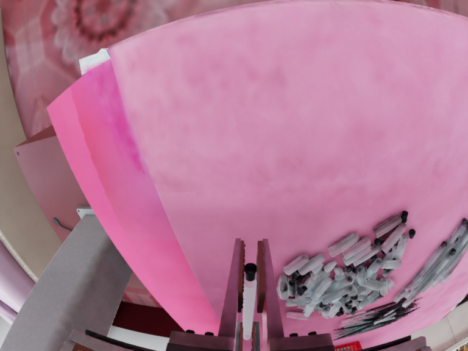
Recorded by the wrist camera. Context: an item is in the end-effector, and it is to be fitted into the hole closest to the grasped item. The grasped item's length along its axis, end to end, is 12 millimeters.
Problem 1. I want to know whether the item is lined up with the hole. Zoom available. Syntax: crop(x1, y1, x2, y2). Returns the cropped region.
crop(180, 250, 280, 350)
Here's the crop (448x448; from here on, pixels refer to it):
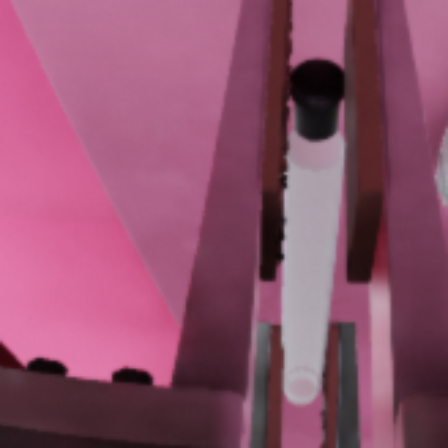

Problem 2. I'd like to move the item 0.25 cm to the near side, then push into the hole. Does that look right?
Not yet. Tilt the item's back end 4° to the near side, pivoting on its leading end. Then make that move, and push it straight in.

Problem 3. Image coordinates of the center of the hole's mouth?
x=315, y=146

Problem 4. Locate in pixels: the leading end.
x=316, y=124

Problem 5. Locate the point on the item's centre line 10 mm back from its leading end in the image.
x=317, y=83

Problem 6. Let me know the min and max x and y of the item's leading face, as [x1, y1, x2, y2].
[293, 107, 339, 141]

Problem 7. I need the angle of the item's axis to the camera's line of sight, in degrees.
39°

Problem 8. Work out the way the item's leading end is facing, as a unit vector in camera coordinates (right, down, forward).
[0.03, 0.91, 0.42]

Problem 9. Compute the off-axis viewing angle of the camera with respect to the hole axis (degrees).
34°

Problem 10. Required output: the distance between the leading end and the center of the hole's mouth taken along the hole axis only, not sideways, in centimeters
0.27 cm

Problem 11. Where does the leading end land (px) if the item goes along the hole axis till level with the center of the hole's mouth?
x=316, y=133

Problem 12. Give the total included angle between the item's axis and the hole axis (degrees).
4°
